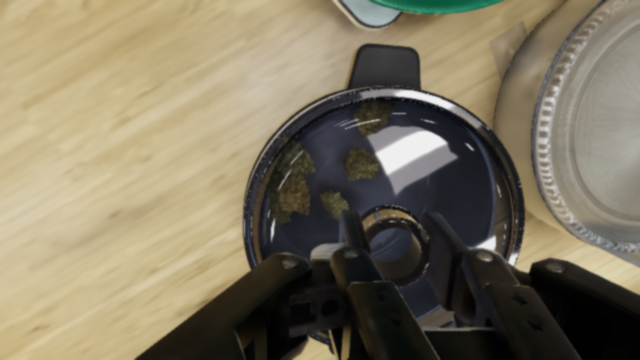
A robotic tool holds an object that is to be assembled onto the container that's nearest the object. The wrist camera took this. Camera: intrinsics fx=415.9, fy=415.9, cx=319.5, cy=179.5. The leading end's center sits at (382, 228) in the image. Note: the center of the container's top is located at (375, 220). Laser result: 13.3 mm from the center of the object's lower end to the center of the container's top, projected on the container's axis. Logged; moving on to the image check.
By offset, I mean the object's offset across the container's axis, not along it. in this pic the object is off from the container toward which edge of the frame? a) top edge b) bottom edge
a
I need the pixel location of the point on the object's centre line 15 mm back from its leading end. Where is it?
(388, 241)
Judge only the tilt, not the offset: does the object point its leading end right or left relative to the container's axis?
Right
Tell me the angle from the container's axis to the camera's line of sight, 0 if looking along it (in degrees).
25 deg
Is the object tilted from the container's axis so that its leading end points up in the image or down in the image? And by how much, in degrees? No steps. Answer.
Down, 1 deg
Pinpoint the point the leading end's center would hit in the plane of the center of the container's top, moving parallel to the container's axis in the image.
(374, 218)
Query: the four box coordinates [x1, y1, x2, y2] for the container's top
[243, 86, 497, 334]
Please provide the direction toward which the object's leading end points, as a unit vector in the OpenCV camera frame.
[-0.01, -0.23, 0.97]
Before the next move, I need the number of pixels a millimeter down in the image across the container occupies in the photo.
2.0
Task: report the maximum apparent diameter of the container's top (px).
263 px
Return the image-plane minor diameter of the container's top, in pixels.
239 px
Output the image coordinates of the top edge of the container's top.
(380, 86)
